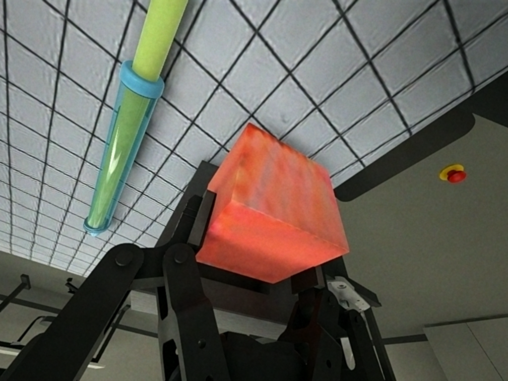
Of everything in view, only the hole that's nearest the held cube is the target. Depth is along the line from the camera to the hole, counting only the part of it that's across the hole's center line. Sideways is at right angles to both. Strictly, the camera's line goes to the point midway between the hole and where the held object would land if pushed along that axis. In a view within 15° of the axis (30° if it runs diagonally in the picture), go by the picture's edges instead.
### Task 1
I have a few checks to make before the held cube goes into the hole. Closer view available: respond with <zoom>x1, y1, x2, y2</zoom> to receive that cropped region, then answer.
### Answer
<zoom>130, 90, 350, 310</zoom>
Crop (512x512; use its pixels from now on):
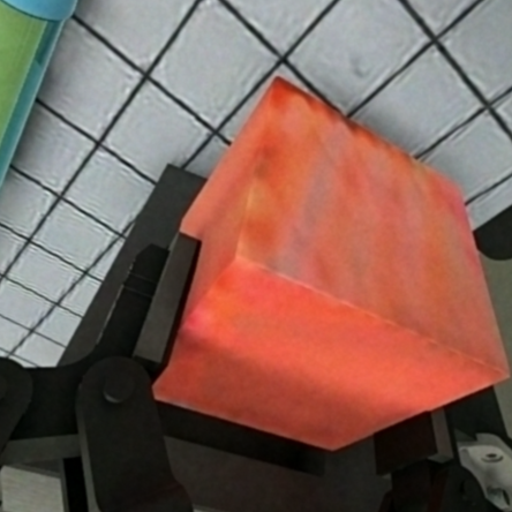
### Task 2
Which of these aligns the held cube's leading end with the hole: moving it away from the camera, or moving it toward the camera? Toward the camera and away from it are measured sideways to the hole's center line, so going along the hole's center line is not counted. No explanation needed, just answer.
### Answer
Toward
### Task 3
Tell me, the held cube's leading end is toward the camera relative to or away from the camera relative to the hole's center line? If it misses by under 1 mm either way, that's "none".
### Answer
Away
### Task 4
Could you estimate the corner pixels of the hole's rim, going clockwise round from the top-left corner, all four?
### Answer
(167, 245), (330, 303), (328, 479), (93, 417)
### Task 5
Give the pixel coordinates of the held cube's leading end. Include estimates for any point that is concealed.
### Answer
(252, 326)
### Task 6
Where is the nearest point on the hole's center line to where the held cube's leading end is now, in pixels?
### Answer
(248, 332)
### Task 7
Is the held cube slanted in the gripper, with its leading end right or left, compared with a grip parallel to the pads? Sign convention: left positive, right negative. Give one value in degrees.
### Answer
1
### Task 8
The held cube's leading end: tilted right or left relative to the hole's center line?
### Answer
Left
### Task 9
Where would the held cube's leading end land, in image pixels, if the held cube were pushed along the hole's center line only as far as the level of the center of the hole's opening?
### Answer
(242, 341)
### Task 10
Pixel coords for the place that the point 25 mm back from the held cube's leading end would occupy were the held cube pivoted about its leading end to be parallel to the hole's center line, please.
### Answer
(279, 285)
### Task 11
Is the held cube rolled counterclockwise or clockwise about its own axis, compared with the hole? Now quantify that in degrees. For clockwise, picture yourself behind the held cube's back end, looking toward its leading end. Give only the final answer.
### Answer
2° counterclockwise
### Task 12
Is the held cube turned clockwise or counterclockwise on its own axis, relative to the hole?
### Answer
Counterclockwise
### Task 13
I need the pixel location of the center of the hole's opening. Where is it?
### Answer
(238, 347)
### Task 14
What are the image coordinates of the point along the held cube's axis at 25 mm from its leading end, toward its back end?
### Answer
(287, 292)
